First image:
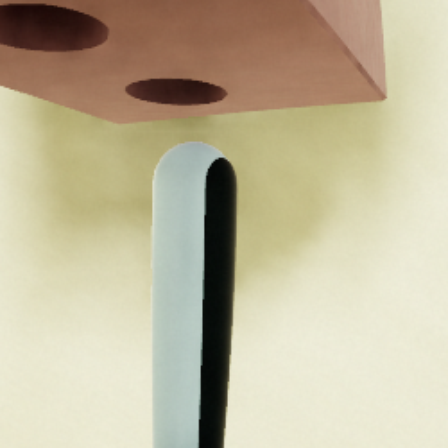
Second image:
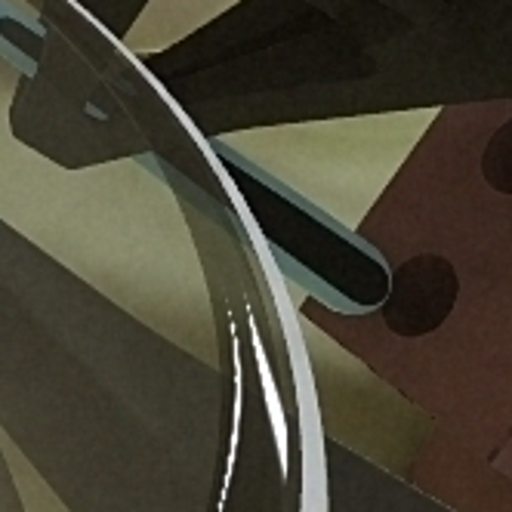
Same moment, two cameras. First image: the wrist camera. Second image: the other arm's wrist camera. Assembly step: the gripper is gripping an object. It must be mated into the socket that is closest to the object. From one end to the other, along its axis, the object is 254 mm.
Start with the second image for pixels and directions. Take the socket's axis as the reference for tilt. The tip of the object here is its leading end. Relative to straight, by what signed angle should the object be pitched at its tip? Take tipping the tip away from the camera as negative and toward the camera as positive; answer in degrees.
+2°

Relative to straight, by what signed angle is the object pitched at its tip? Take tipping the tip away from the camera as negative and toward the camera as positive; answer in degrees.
-2°

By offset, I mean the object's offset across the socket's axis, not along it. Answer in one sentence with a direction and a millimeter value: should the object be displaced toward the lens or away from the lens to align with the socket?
It should be displaced 1.2 mm away from the lens.

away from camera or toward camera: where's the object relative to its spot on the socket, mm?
toward camera, 1.2 mm

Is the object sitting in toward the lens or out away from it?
in

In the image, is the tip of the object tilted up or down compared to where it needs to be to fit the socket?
down

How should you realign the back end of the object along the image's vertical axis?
Tilt it down

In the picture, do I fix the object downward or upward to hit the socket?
Fix it upward in the picture.

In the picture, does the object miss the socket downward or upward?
It misses downward in the picture.
